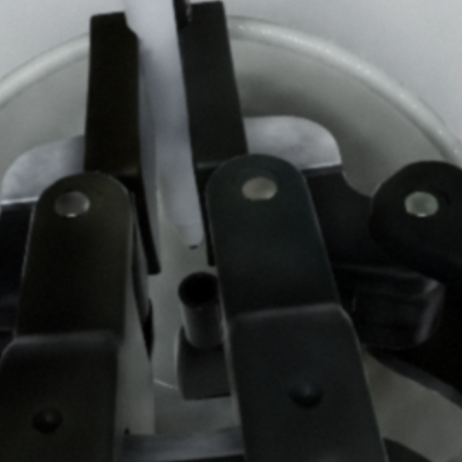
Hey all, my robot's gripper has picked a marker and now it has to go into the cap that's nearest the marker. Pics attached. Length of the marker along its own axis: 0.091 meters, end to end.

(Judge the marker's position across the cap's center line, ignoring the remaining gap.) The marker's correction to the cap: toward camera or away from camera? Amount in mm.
Away from camera, 1.7 mm.

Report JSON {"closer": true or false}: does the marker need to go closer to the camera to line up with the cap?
{"closer": false}

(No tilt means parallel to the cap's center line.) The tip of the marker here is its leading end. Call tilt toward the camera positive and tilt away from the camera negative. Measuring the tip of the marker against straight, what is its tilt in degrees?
-3.6°

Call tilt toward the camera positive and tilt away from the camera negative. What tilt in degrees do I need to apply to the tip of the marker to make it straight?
+3.6°

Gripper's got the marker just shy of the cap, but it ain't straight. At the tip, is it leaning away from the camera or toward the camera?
Away
